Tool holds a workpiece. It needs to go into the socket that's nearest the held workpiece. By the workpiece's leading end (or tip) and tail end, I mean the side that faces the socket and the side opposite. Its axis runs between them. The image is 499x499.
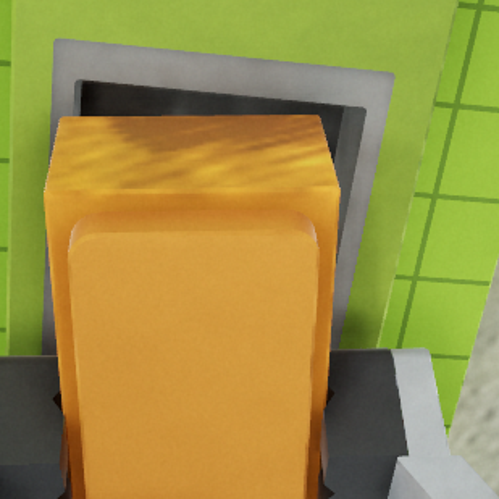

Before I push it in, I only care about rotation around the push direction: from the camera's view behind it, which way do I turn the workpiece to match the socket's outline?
Clockwise

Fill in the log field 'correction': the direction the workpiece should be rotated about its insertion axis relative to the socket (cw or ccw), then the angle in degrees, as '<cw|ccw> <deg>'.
cw 6

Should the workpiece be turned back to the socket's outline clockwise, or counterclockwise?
clockwise
